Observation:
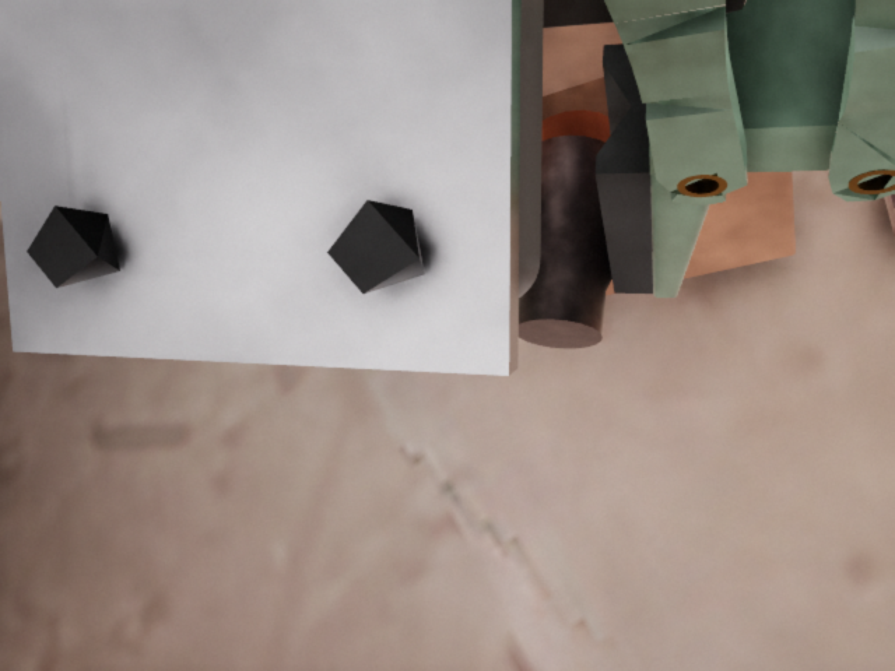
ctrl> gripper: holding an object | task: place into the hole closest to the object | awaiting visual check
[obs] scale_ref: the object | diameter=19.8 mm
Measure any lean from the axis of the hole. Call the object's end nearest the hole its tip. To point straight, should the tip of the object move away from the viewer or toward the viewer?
away

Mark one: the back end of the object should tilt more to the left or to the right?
right

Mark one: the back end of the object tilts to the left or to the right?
left

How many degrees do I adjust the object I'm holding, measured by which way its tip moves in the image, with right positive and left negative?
-10°
